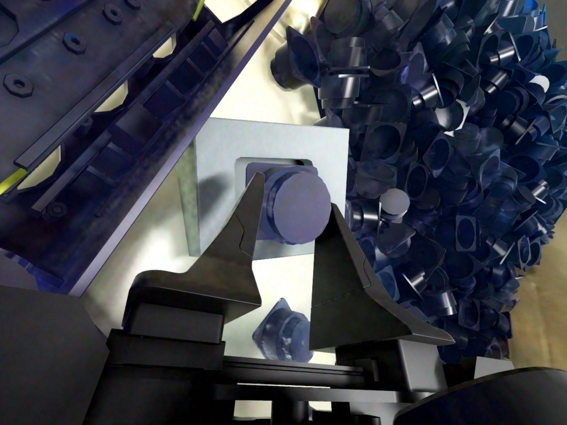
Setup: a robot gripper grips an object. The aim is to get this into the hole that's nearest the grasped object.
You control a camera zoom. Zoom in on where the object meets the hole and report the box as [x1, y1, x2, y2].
[190, 80, 370, 260]
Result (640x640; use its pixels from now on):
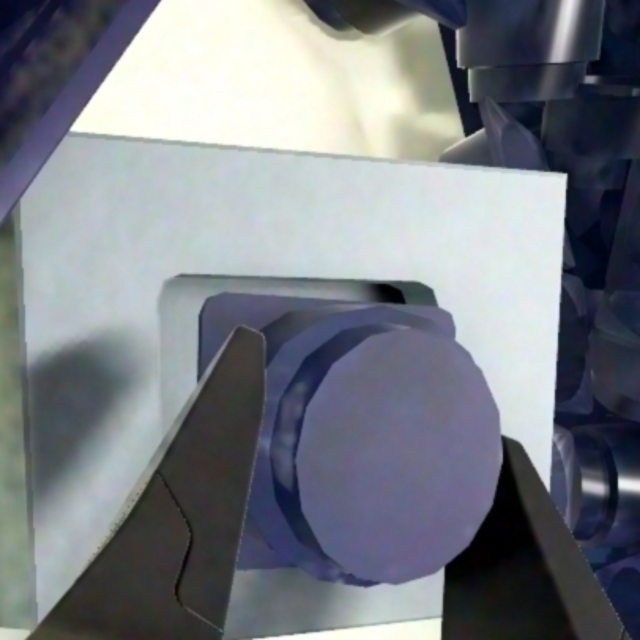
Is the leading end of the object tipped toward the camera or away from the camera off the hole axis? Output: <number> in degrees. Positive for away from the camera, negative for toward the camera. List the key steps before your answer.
Leading end at [325, 434]
20 mm back along its center line: [376, 450]
If it were straight, that would be at [374, 451]
The difference has a component of 1.6 px away from the camera
At about 6.39 px/mm, that's 1.6 / 6.39 = 0.3 mm
Its back end leans asin(0.3 / 20) = 1° that way, so its leading end points toward the camera
=> -1
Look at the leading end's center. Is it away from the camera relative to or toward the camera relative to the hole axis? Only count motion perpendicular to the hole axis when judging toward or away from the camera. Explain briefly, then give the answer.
Leading end at [325, 434], hole at [304, 425]
Gap along the axis ≈ 5.0 mm
Pushed straight in, it lands at [315, 430]
Its miss has a component of 12.0 px away from the camera
Scale that way ≈ 5.6 px/mm
Offset = 12.0 / 5.6 = 2.1 mm
=> Away
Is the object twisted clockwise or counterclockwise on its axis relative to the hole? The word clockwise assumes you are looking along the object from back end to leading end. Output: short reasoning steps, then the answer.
Across its leading end, its midline runs from [319, 562] to [332, 300]
Matched to the hole, that would run from [324, 562] to [327, 299]
So it's rolled about 2° clockwise
=> Clockwise
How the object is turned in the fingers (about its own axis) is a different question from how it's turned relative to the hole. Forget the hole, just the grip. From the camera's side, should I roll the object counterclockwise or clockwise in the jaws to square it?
clockwise
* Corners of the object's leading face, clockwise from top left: [199, 291], [450, 308], [434, 556], [192, 568]
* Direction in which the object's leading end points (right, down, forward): [-0.37, -0.15, 0.92]
